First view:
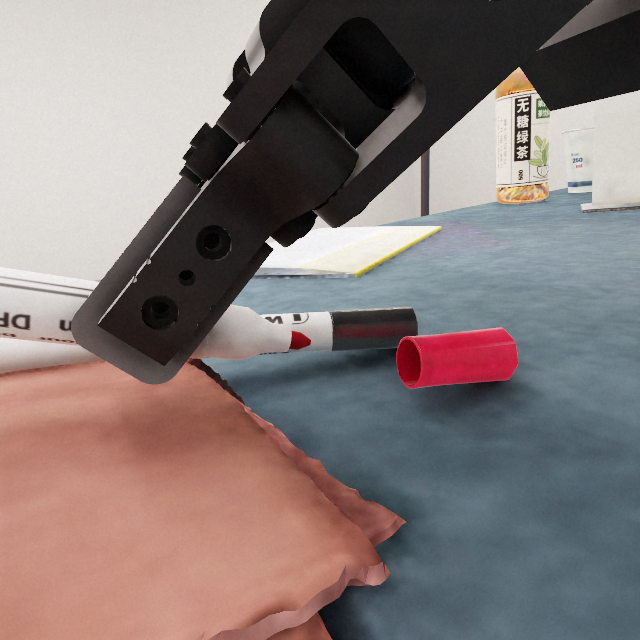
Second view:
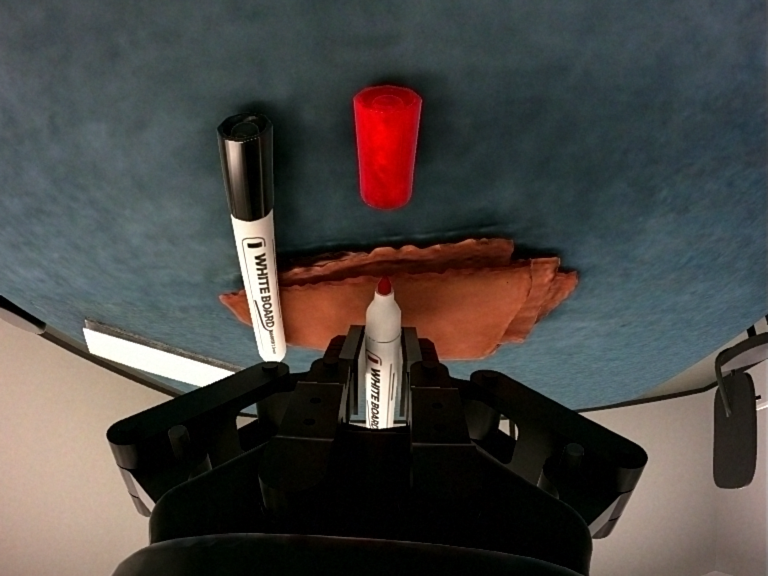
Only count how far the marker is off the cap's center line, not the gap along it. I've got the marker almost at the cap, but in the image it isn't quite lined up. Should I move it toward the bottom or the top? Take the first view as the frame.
bottom

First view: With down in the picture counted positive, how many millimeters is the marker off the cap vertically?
-7.5 mm

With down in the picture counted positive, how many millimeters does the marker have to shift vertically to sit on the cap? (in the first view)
7.5 mm

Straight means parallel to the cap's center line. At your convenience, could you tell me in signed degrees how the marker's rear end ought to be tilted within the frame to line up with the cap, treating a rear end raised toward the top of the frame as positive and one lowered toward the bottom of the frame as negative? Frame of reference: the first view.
-11°

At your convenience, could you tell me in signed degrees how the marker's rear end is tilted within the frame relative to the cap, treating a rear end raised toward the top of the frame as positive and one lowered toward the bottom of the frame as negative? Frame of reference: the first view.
+11°

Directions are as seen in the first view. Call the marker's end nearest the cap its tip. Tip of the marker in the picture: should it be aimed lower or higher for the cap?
higher

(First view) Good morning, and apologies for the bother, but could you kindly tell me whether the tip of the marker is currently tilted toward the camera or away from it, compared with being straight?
Away

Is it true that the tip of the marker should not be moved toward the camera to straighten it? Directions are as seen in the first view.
No

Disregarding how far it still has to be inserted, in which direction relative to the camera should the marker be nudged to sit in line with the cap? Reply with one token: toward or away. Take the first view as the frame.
away
